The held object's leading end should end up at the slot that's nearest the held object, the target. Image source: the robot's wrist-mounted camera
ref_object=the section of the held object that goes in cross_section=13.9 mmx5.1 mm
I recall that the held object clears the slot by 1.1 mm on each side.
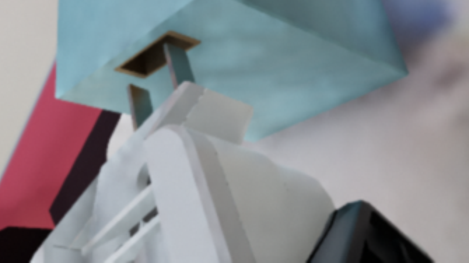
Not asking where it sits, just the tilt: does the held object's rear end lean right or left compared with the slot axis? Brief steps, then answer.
Leading end at (155, 68)
30 mm back along its center line: (187, 204)
If it were straight, that would be at (169, 227)
The difference has a component of 19.0 px right
At about 6.15 px/mm, that's 19.0 / 6.15 = 3.1 mm
Its rear end leans asin(3.1 / 30) = 6° that way, so its leading end points left
Final answer: Right
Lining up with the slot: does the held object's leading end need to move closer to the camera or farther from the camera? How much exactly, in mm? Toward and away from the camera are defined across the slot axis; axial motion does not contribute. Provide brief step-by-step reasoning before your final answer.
Leading end at (155, 68), slot at (156, 56)
Gap along the axis ≈ 4.1 mm
Pushed straight in, it lands at (153, 50)
Its miss has a component of 5.6 px closer to the camera
Scale that way ≈ 2.34 px/mm
Offset = 5.6 / 2.34 = 2.4 mm
Final answer: 2.4 mm farther
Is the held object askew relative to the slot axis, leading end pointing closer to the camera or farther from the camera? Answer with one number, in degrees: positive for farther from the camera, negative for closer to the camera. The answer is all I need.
17
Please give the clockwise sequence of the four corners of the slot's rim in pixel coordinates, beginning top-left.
(119, 68), (167, 34), (194, 44), (146, 75)
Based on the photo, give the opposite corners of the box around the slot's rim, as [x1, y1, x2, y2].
[119, 34, 194, 75]
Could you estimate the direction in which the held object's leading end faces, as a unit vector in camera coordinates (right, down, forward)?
[-0.18, -0.63, 0.76]
